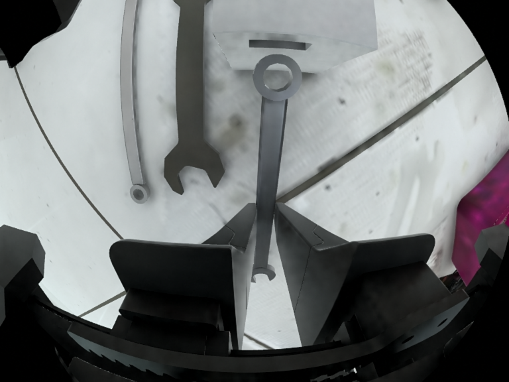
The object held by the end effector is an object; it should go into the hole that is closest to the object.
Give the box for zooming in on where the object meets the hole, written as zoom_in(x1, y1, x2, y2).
zoom_in(190, 30, 420, 260)
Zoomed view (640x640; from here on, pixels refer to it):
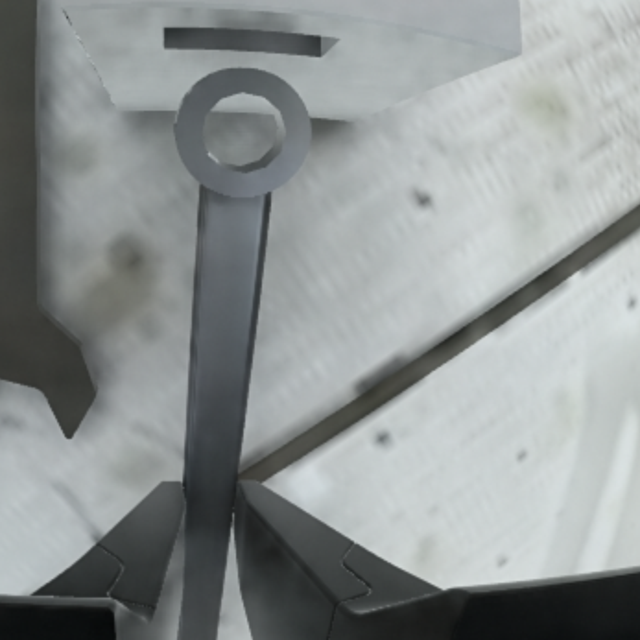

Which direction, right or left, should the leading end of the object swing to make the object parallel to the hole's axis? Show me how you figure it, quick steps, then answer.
Leading end at (245, 67)
50 mm back along its center line: (222, 390)
If it were straight, that would be at (237, 427)
The difference has a component of 16.9 px left
At about 6.53 px/mm, that's 16.9 / 6.53 = 2.6 mm
Its back end leans asin(2.6 / 50) = 3° that way, so its leading end points right
So: left

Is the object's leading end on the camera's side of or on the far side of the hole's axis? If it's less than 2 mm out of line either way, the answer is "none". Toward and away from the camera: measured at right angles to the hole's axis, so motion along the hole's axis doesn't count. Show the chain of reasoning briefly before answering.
Leading end at (245, 67), hole at (248, 41)
Gap along the axis ≈ 3.9 mm
Pushed straight in, it lands at (245, 40)
Its miss has a component of 0.4 px towards the camera
Scale that way ≈ 2.13 px/mm
Offset = 0.4 / 2.13 = 0.2 mm
So: none

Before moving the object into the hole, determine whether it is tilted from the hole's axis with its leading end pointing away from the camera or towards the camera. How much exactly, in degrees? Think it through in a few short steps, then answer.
If it were straight, the object would be seen about 75° from end-on
It's seen about 90° from end-on
Its back end leans 90 - 75 = 15° away from the camera, so its leading end points towards the camera
So: 15 degrees towards
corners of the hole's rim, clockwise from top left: (162, 27), (341, 38), (321, 57), (163, 49)
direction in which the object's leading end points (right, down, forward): [0.03, -0.79, -0.61]
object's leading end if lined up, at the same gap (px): (248, 68)
